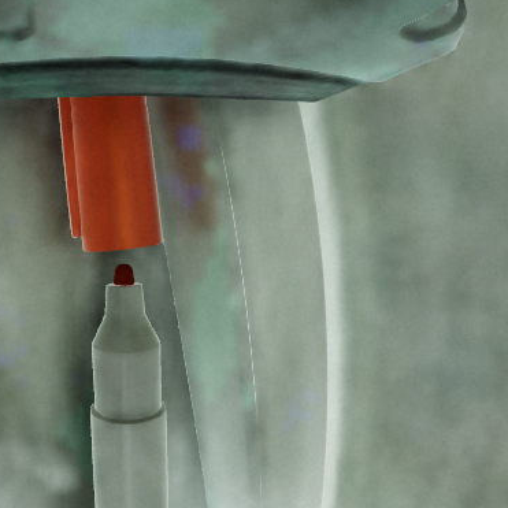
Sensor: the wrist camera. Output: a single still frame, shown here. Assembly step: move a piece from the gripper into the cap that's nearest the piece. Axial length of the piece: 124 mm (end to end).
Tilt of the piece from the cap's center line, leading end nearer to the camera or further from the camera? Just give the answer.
further

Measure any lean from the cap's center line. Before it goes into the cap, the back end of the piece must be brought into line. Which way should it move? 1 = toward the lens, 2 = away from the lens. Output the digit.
2

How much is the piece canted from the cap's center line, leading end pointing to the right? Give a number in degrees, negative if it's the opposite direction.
+4.5

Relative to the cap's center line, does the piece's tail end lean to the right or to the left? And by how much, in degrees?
left, 4.5°

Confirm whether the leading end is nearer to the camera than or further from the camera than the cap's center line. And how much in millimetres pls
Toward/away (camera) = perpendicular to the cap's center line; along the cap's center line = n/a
Hard to tell from this view: somewhere between 4 mm nearer and 9 mm further. A closer look or another angle would help.

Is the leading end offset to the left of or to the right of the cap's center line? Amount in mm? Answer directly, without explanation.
0 mm

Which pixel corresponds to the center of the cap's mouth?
(123, 245)

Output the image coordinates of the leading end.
(123, 263)

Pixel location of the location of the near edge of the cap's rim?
(123, 249)

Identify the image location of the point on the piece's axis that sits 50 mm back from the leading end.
(130, 483)

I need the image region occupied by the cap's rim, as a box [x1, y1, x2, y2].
[88, 241, 158, 251]

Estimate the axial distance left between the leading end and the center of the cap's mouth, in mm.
3 mm

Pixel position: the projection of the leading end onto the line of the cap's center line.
(124, 262)

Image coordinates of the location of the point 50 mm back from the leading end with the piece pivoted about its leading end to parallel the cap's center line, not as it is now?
(147, 474)
